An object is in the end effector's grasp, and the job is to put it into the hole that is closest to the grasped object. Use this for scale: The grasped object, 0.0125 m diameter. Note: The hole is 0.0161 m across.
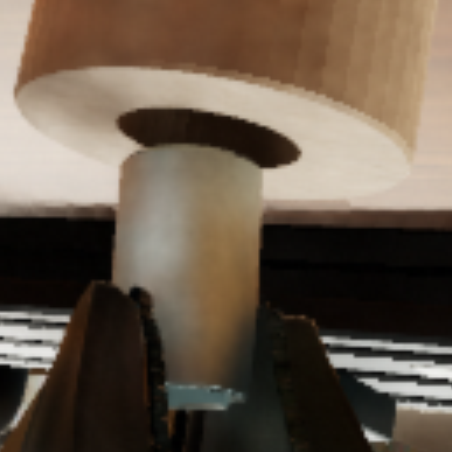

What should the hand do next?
Swing the object's back end 6.8° left and 2.2° away from the camera, pivoting on its leading end. Move the object 2.2 mm toward the camera. Then push it straight in.
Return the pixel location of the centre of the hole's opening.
[207, 139]
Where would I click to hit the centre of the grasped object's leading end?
[191, 165]
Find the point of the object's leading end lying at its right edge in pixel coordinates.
[263, 170]
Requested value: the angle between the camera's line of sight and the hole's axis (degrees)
73.4
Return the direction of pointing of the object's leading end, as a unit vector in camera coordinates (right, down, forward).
[0.10, -0.94, 0.32]
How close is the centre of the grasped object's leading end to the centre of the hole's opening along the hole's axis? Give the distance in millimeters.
2.0 mm
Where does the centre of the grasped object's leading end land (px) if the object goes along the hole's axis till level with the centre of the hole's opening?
[195, 144]
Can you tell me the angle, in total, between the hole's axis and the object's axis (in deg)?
7.2
